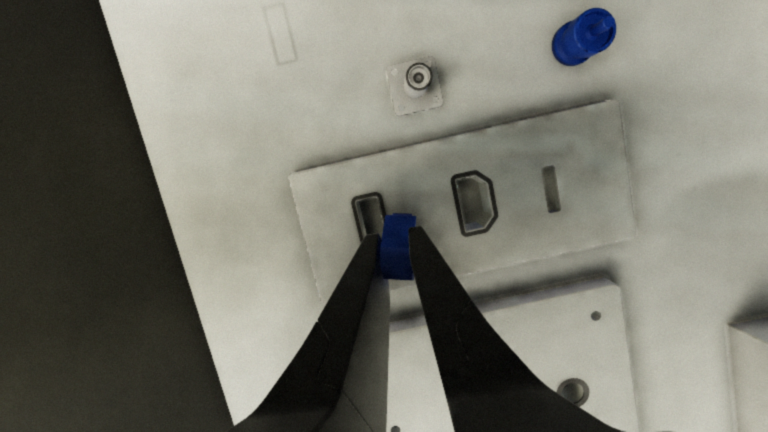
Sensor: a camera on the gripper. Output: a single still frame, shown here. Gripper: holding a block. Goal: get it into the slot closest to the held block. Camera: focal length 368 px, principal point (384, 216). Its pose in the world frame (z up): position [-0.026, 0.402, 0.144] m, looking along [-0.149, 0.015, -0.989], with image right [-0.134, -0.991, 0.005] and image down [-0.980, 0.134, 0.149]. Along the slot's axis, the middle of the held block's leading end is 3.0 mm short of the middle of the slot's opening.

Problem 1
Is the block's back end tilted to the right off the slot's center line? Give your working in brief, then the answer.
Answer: Leading end at (401, 238)
20 mm back along its center line: (397, 257)
If it were straight, that would be at (405, 252)
The difference has a component of 7.7 px to the left
At about 3.38 px/mm, that's 7.7 / 3.38 = 2.3 mm
Its back end leans asin(2.3 / 20) = 7° that way, so its leading end points to the right
So: No
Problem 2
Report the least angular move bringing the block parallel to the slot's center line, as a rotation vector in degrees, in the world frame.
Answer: [7, 3, 0]
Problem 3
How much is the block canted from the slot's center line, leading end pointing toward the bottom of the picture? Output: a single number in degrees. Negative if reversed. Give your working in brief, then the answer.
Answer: Leading end at (401, 238)
20 mm back along its center line: (397, 257)
If it were straight, that would be at (405, 252)
The difference has a component of 4.7 px toward the bottom of the picture
At about 3.29 px/mm, that's 4.7 / 3.29 = 1.4 mm
Its back end leans asin(1.4 / 20) = 4° that way, so its leading end points toward the top of the picture
So: -4
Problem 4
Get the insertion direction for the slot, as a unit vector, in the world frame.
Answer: [0.00, 0.00, -1.00]
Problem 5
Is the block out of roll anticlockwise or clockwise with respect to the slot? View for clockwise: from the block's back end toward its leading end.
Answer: Clockwise
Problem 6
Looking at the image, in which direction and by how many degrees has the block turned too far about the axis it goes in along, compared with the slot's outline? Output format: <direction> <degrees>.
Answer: clockwise 14
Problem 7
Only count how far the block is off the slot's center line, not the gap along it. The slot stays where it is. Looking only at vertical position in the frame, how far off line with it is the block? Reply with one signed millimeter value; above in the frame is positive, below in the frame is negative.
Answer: -4.0 mm
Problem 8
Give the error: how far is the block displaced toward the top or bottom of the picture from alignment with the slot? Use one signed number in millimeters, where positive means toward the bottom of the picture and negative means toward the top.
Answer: +4.0 mm
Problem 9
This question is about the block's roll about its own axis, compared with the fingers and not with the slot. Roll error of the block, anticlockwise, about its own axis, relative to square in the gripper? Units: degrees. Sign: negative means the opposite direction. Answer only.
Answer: -12
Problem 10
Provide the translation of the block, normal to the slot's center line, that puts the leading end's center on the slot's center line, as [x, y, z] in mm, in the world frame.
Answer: [5.3, 9.6, 0.0]
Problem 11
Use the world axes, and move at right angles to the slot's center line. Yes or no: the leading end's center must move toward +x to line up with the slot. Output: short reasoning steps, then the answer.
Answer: Move to the right ≈ -10.3 mm, along [-0.13, -0.99, 0.00]
Move toward the bottom of the picture ≈ -4.0 mm, along [-0.99, 0.13, 0.00]
x: -10.3 × -0.13 + -4.0 × -0.99 = 5.3 mm
So: Yes
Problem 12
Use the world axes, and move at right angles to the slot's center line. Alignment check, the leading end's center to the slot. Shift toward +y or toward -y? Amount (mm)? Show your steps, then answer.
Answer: Move to the right ≈ -10.3 mm, along [-0.13, -0.99, 0.00]
Move toward the bottom of the picture ≈ -4.0 mm, along [-0.99, 0.13, 0.00]
y: -10.3 × -0.99 + -4.0 × 0.13 = 9.7 mm
So: +y, 9.7 mm
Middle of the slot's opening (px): (372, 225)
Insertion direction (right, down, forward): [-0.01, -0.15, 0.99]
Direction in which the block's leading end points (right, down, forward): [0.11, -0.22, 0.97]
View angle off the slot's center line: 10°
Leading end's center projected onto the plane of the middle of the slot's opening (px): (401, 236)
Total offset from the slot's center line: 11.0 mm
